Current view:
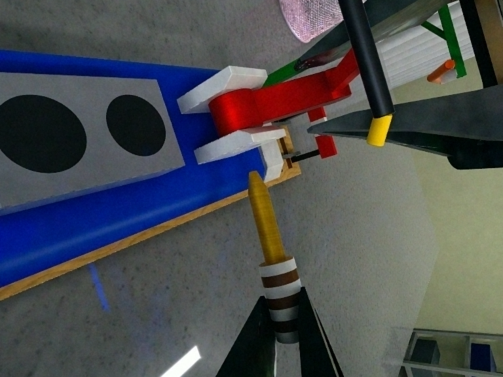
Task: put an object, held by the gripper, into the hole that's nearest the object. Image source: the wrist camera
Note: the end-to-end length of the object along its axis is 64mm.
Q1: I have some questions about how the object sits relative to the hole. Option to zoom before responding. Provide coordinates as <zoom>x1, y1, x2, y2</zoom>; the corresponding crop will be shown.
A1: <zoom>170, 120, 330, 280</zoom>
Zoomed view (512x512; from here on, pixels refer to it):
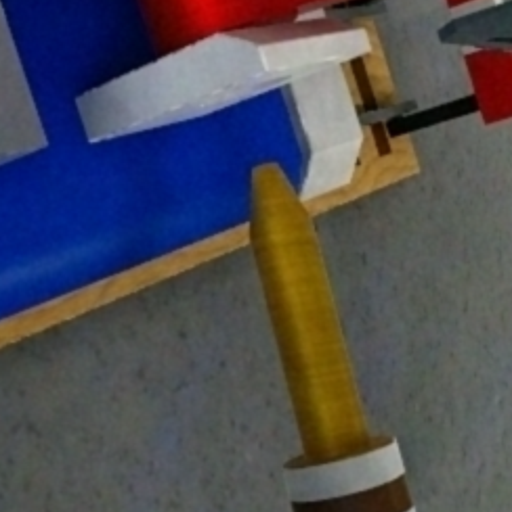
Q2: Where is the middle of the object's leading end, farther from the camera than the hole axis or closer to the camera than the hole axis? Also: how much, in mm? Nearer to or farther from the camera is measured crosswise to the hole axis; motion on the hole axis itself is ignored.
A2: Can't tell exactly from this view: somewhere between 8 mm closer and 9 mm farther. I'd look again from closer, or from another side.
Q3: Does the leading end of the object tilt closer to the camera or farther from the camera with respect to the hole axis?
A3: farther
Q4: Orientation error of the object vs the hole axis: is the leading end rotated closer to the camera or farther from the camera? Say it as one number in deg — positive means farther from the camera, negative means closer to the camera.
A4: +10.6
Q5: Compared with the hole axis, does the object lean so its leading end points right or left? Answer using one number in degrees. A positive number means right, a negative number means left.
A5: +2.4
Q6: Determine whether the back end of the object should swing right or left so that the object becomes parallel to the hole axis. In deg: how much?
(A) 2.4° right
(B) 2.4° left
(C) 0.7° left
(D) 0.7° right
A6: A
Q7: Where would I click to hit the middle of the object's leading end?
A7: [264, 166]
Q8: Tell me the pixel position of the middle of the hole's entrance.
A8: [246, 89]
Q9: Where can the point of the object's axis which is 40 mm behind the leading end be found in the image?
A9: [347, 488]
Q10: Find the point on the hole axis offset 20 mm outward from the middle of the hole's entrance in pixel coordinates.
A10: [294, 247]
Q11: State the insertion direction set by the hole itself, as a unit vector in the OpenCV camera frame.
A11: [-0.29, -0.95, -0.07]
